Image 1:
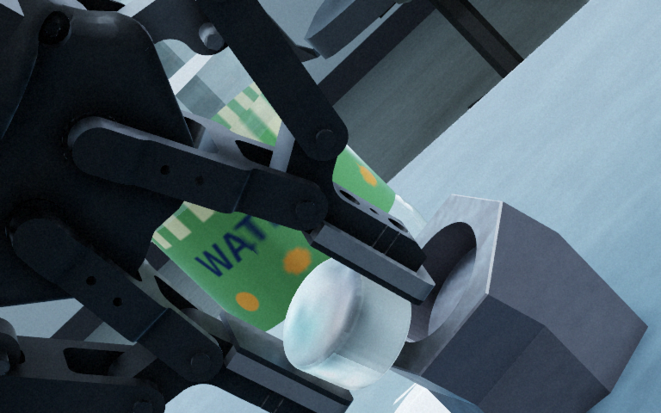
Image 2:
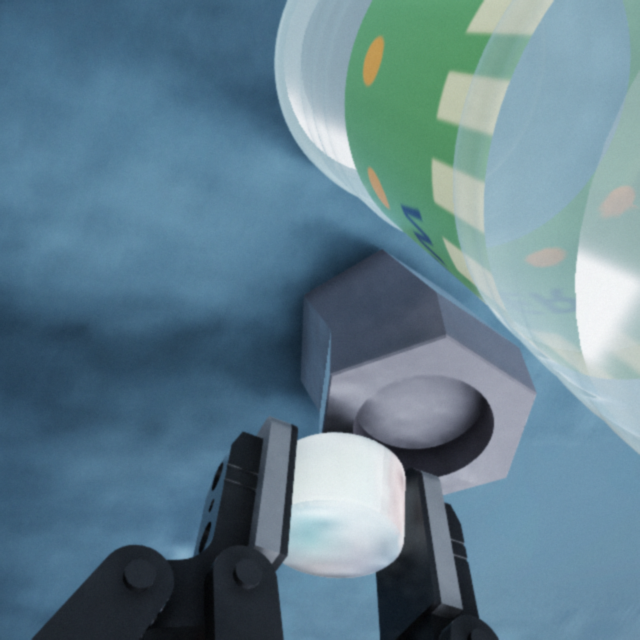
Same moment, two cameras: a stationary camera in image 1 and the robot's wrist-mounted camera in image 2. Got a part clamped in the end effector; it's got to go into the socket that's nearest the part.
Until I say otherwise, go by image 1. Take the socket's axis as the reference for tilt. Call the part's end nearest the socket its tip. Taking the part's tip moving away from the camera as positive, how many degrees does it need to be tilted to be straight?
-8°
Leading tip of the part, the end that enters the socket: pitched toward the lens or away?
Away
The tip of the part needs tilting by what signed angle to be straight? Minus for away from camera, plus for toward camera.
+8°
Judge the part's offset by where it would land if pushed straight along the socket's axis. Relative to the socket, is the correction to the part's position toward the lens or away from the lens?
Away from the lens
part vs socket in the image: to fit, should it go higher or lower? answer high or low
high
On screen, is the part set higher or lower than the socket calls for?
lower
